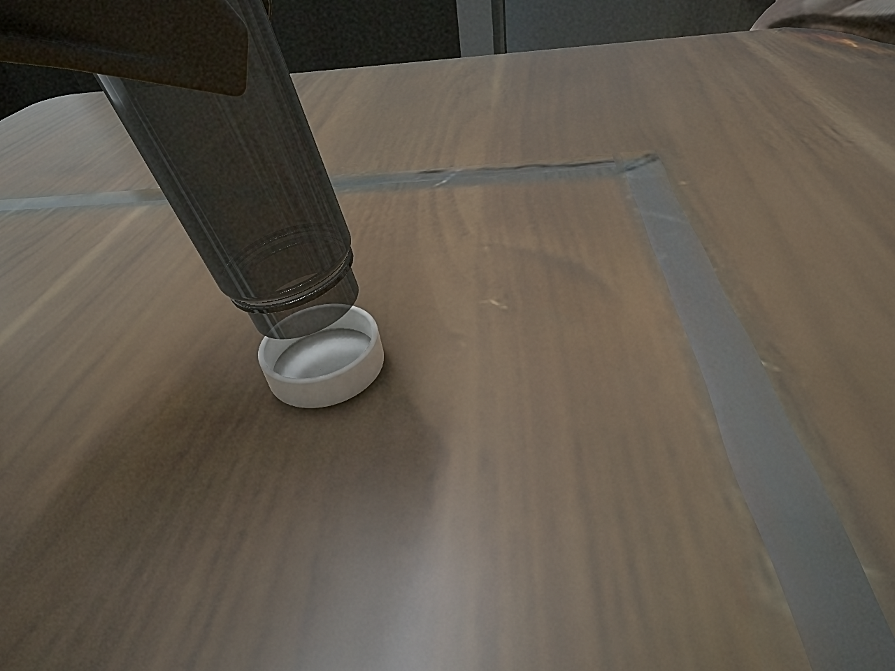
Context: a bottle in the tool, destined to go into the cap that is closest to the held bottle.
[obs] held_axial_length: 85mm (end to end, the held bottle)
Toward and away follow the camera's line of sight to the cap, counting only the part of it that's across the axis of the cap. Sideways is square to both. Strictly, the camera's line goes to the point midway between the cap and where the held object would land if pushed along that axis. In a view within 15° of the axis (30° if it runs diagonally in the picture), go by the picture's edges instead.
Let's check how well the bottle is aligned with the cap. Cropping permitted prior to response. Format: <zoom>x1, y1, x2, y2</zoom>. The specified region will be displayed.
<zoom>120, 30, 530, 440</zoom>
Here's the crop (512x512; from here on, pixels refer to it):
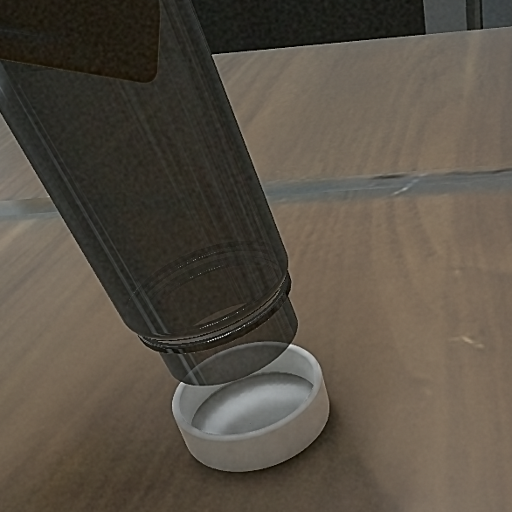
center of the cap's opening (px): (247,385)
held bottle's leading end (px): (233,340)
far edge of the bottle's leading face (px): (222,309)
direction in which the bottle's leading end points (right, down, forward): [0.22, 0.75, 0.63]

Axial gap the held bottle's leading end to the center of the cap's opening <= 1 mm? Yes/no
no
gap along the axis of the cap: 13.2 mm
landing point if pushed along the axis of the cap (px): (248,385)
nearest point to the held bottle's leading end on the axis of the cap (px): (231,340)

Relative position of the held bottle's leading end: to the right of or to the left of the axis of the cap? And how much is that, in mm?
right, 0.2 mm

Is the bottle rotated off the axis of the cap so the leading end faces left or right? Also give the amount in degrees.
right, 6 deg

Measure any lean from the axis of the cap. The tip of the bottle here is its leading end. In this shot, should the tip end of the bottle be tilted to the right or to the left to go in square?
It should be tilted to the left.
